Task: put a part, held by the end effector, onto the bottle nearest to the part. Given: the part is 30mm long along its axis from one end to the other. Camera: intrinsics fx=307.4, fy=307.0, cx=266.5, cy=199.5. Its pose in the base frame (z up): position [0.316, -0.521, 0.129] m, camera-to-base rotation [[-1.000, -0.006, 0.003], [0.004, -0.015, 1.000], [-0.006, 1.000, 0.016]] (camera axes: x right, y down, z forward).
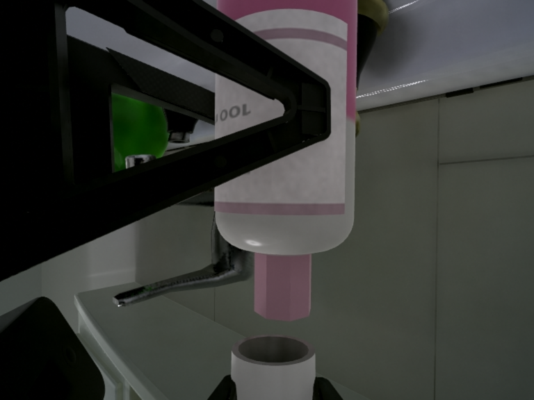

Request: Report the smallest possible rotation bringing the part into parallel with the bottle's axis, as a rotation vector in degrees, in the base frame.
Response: [-7, 0, 0]

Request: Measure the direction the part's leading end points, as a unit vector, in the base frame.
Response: [0.00, 0.12, -0.99]

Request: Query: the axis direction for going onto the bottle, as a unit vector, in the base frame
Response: [0.00, 0.00, -1.00]

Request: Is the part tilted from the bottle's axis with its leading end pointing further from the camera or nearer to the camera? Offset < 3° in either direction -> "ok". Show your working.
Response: Leading end at [273, 348]
10 mm back along its center line: [273, 385]
If it were straight, that would be at [273, 382]
The difference has a component of 2.7 px nearer to the camera
At about 2.17 px/mm, that's 2.7 / 2.17 = 1.2 mm
Its tail end leans asin(1.2 / 10) = 7° that way, so its leading end points further from the camera
=> further

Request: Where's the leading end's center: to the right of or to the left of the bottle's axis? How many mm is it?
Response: 2.9 mm left

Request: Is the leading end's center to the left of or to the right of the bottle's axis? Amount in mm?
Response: 2.9 mm left

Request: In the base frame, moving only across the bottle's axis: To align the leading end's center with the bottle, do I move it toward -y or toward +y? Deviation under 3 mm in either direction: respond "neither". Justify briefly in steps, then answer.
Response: Move to the right ≈ 2.9 mm, along [-1.00, -0.04, 0.00]
Move further from the camera ≈ 11.8 mm, along [-0.04, 1.00, 0.00]
y: 2.9 × -0.04 + 11.8 × 1.0 = 11.7 mm
=> +y

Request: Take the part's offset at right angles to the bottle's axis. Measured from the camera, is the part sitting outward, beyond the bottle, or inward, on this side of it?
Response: Inward

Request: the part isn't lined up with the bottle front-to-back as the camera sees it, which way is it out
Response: forward, toward the camera
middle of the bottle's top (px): [283, 309]
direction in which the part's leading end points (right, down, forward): [0.01, -0.99, 0.11]
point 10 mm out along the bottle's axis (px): [282, 340]
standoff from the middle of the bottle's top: 6.7 mm
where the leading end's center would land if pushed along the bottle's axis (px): [273, 324]
